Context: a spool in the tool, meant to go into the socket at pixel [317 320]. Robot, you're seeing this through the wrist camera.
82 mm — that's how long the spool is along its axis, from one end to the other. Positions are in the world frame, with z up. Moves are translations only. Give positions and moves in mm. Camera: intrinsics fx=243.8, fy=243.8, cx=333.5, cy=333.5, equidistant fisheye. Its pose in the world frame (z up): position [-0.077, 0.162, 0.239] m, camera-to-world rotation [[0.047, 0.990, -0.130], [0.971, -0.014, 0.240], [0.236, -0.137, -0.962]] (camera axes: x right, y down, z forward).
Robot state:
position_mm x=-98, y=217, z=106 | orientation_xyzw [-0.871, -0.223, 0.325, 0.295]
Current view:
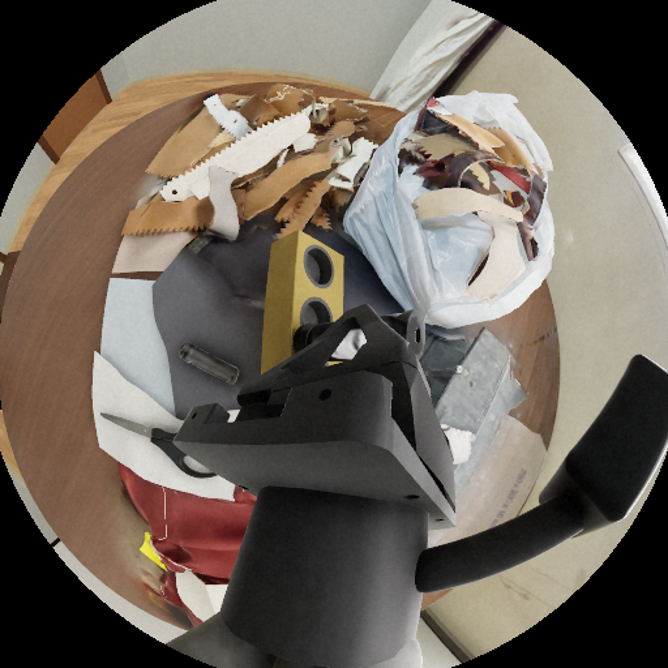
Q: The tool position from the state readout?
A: x=-98, y=217, z=106
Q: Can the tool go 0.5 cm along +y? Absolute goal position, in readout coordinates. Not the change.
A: x=-98, y=222, z=106
